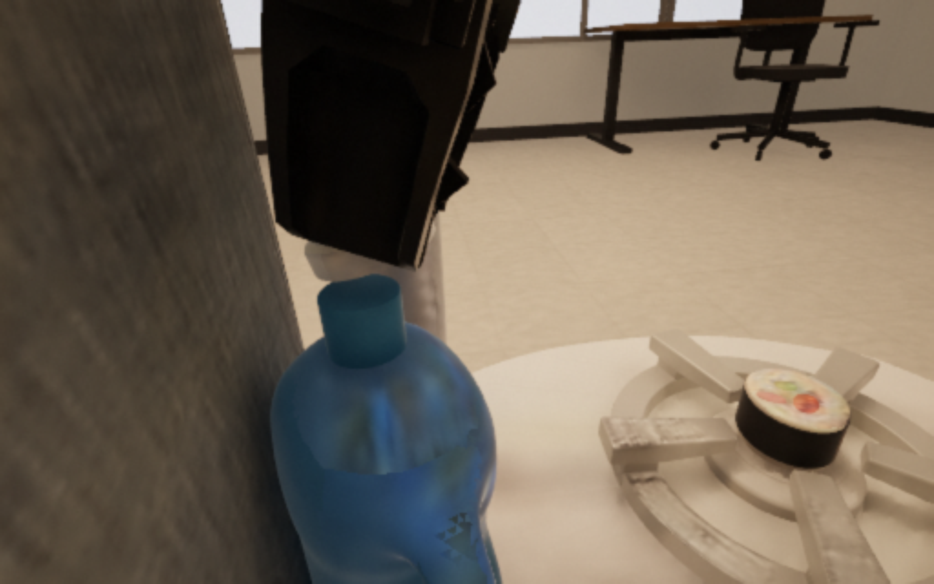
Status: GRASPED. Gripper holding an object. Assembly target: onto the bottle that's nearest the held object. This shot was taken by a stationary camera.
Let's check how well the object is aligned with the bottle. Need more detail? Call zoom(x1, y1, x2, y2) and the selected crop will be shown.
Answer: zoom(260, 160, 490, 390)
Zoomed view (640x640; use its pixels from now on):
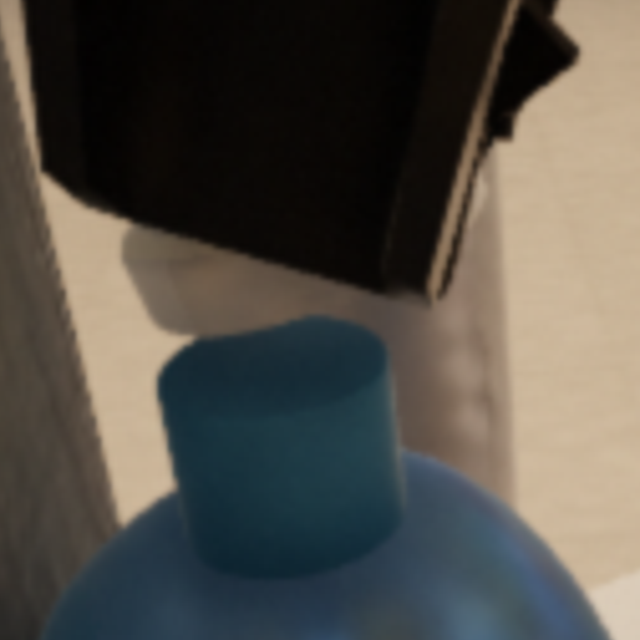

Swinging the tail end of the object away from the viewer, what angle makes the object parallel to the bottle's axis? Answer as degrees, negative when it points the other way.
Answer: -5

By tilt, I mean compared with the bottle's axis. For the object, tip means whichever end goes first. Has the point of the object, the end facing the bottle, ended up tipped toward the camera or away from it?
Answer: Toward the camera

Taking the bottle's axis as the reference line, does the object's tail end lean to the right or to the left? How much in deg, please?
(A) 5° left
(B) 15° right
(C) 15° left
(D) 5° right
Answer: C

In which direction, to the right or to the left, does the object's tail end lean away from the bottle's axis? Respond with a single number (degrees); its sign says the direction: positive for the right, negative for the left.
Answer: -15

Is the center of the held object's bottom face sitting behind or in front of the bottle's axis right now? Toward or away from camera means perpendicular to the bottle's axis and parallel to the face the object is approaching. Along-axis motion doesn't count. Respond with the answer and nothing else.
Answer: Behind

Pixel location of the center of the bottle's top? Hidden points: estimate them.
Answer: [273, 361]

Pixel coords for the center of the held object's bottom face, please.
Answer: [321, 252]

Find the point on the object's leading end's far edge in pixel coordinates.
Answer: [314, 206]

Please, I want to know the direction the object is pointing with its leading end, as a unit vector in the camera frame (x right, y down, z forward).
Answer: [0.30, 0.86, 0.42]

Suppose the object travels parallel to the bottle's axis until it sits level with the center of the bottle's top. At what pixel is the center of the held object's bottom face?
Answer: [327, 299]

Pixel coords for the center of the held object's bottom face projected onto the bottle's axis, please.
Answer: [265, 311]
